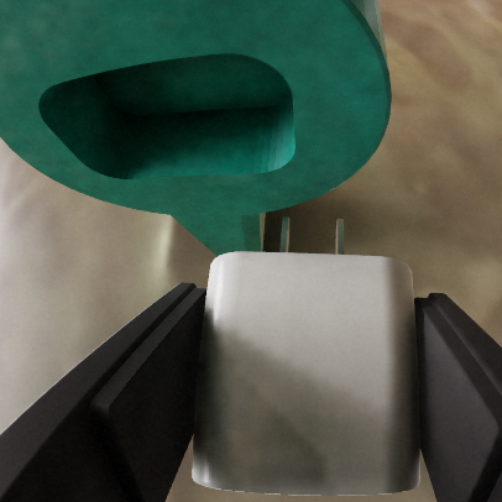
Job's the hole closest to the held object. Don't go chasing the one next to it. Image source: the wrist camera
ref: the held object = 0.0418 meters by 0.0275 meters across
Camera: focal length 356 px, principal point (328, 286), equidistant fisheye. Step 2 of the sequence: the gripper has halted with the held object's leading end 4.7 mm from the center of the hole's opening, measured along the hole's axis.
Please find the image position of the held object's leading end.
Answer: (313, 219)
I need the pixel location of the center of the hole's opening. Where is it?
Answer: (164, 130)
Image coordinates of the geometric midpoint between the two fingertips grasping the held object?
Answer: (309, 341)
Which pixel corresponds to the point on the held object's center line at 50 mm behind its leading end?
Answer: (306, 441)
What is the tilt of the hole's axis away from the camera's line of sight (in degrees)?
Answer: 55°
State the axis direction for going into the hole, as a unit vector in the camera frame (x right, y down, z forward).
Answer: [0.01, -0.97, 0.23]
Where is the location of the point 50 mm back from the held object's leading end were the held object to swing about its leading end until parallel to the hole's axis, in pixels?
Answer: (308, 437)
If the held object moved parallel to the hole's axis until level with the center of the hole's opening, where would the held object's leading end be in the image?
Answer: (313, 202)
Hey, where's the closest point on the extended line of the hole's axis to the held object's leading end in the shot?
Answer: (158, 151)
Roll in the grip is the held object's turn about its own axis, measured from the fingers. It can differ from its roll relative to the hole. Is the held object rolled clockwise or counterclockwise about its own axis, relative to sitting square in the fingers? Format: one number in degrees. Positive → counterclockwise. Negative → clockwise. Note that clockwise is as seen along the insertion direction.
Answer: -1
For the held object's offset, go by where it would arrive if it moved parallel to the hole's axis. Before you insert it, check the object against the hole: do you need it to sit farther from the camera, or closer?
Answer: Closer
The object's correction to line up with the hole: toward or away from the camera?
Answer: Toward
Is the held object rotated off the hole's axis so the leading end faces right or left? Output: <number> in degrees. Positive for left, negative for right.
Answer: -2
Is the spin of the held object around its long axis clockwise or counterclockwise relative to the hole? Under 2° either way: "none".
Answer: none
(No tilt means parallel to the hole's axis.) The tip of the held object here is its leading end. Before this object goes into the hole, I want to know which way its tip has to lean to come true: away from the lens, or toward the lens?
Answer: Toward the lens
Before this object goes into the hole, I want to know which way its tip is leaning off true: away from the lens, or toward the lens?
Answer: Away from the lens
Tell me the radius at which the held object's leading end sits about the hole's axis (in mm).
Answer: 40.4 mm
